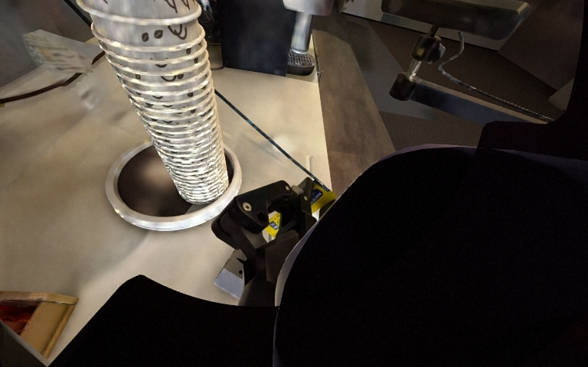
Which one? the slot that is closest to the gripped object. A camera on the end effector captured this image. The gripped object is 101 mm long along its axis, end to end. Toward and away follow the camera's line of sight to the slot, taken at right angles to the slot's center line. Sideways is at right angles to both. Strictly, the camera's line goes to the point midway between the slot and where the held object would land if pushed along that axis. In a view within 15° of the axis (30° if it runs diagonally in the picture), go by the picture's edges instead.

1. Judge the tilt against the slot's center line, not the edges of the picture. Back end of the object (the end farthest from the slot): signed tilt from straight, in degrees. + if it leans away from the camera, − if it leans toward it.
-2°

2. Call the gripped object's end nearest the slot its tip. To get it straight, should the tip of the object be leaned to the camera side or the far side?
Lean it 2° to the camera side.

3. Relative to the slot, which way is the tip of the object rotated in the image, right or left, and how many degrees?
Left, 9 degrees

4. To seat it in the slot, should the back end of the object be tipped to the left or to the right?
left

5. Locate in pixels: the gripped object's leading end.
[269, 233]

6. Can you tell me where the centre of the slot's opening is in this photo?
[245, 263]

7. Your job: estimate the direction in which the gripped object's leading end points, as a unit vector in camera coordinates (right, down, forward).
[-0.65, 0.59, 0.48]

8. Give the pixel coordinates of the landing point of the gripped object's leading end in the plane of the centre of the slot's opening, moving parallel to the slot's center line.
[246, 262]
